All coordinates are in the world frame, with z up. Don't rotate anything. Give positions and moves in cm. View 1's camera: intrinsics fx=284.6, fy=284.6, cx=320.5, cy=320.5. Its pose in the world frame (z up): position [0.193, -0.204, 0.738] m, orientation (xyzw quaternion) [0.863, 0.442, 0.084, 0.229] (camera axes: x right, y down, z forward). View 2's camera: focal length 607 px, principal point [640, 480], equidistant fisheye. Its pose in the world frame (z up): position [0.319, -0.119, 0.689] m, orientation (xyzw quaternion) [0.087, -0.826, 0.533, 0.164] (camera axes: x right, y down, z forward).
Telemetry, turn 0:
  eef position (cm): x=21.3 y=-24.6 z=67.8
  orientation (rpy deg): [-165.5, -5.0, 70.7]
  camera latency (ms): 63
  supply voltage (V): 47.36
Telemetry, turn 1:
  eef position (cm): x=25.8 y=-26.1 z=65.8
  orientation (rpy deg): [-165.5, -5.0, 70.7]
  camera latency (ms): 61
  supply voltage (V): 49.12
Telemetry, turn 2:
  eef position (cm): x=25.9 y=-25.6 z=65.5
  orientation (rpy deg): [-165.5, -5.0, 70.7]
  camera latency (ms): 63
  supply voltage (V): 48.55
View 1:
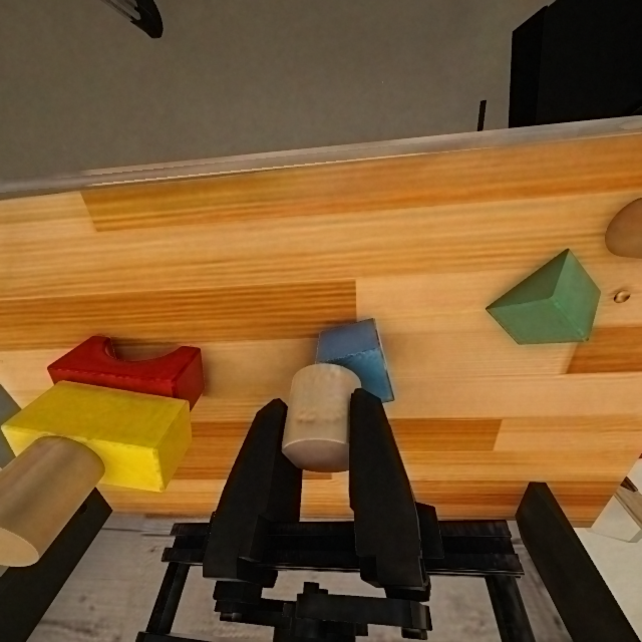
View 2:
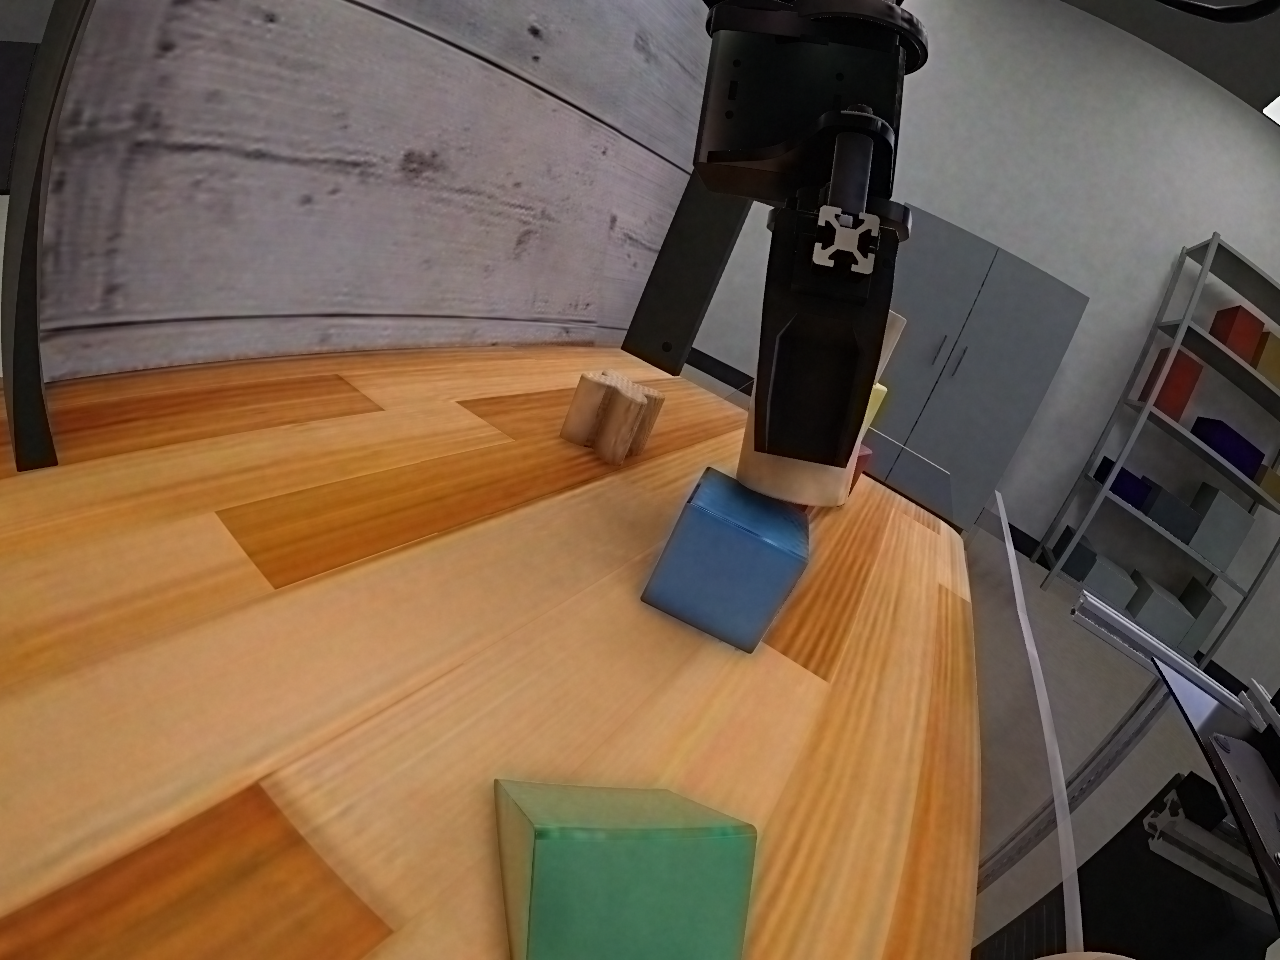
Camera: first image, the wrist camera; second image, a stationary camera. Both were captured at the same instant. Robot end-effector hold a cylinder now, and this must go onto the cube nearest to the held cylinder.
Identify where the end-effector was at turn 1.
x=25.8 y=-26.1 z=65.8

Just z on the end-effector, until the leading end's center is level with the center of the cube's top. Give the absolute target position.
x=25.9 y=-25.6 z=65.0

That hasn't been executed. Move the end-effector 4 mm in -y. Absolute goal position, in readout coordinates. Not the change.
x=25.9 y=-26.0 z=65.5
